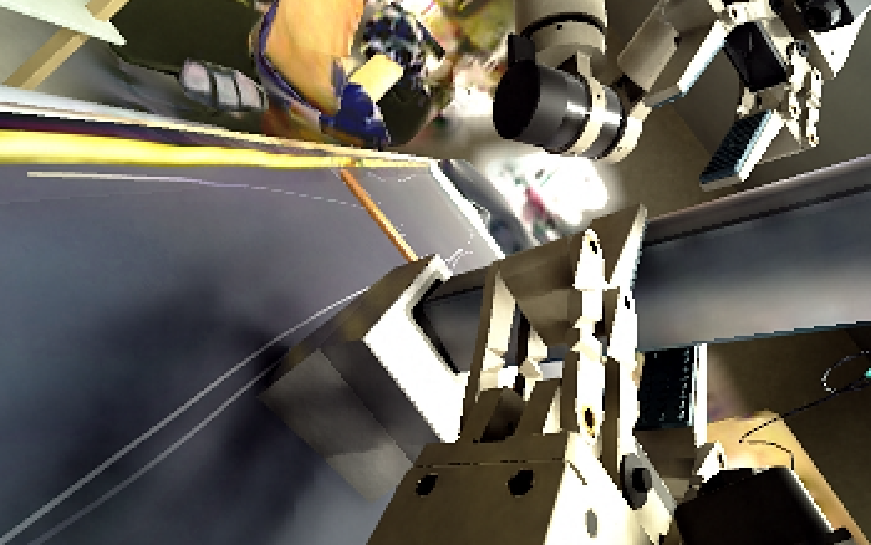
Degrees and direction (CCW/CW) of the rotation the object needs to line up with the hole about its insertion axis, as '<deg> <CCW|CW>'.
7 CCW

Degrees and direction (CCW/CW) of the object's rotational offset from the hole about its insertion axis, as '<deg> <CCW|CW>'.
7 CW

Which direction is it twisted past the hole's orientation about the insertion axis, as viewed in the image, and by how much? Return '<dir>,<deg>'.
clockwise,7

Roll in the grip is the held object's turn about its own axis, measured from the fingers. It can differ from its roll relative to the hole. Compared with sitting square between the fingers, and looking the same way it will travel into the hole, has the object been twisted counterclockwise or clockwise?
clockwise

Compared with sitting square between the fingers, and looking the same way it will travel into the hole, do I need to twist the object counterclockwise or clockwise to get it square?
counterclockwise

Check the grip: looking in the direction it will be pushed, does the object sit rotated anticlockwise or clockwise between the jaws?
It sits rotated clockwise between the jaws.
